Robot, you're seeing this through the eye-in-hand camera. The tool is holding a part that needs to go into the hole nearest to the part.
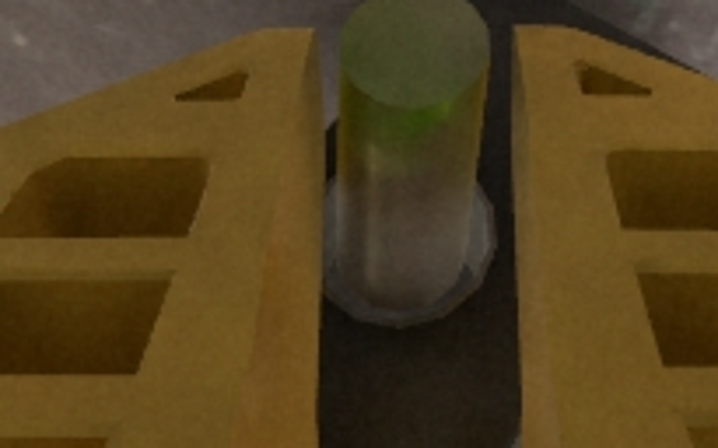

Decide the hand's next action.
Shift the part 3.3 mm away from the viewer. Then guide it straight in.

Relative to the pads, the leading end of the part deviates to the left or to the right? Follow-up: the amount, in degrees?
3.2° left
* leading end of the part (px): x=401, y=247
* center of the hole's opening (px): x=400, y=231
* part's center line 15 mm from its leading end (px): x=406, y=140
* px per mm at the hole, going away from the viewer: 9.9
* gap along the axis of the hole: 2.8 mm
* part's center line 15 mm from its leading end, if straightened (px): x=405, y=140
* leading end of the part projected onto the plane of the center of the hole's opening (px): x=400, y=265
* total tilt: 0.5°
